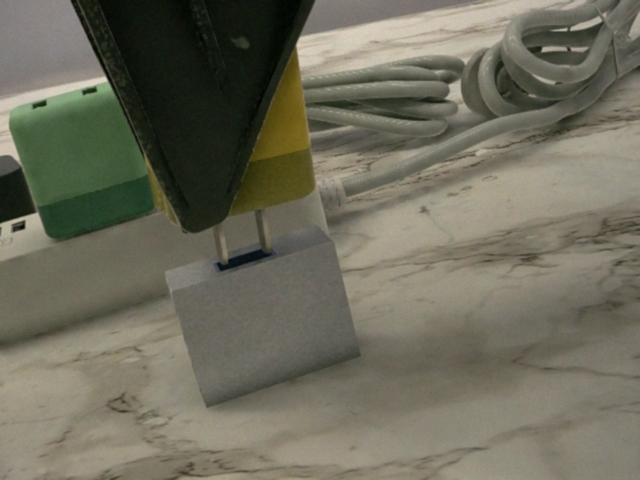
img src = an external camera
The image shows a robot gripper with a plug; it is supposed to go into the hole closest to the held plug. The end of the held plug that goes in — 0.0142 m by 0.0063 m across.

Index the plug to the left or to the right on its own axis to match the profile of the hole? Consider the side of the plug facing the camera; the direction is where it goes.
left
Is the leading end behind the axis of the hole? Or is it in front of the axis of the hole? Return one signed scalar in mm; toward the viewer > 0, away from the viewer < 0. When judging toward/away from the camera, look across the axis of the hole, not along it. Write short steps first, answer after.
Leading end at [245, 257], hole at [244, 259]
Gap along the axis ≈ 1.1 mm
Pushed straight in, it lands at [246, 261]
Its miss has a component of 2.6 px toward the viewer
Scale that way ≈ 1.25 px/mm
Offset = 2.6 / 1.25 = 2.1 mm
=> 2.1
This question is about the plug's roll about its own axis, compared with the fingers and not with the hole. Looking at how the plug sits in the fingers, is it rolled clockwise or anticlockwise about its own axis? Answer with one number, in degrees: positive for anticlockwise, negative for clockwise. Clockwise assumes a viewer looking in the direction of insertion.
6
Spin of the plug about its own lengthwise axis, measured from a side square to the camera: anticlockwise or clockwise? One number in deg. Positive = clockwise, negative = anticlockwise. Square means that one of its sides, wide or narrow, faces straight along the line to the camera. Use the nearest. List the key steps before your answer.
Across its leading end, its midline runs from [221, 263] to [269, 251]
Square to the camera, that would run from [220, 261] to [270, 253]
So it's rolled about 15° anticlockwise
=> -15
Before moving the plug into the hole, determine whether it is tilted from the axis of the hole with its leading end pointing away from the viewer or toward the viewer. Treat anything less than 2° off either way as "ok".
ok
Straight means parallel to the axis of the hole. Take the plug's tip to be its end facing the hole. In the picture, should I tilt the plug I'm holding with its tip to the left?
No
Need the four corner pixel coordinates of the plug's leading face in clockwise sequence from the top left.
[218, 261], [266, 248], [272, 253], [224, 266]
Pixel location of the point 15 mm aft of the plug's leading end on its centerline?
[236, 206]
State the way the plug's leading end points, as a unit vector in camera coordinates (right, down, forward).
[0.13, 0.94, 0.33]
